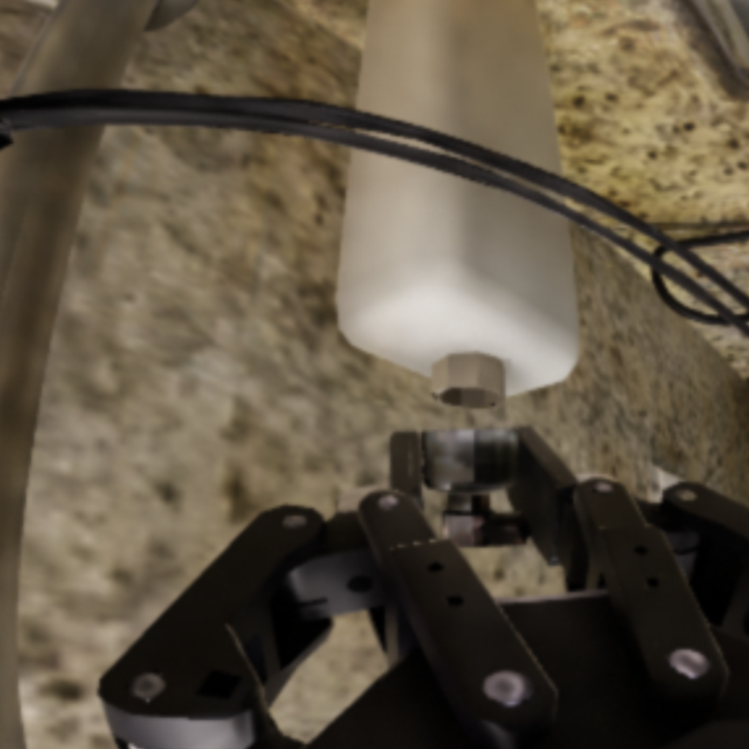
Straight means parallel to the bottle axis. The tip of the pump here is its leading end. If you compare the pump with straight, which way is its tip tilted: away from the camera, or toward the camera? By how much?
Toward the camera, 18.3 degrees
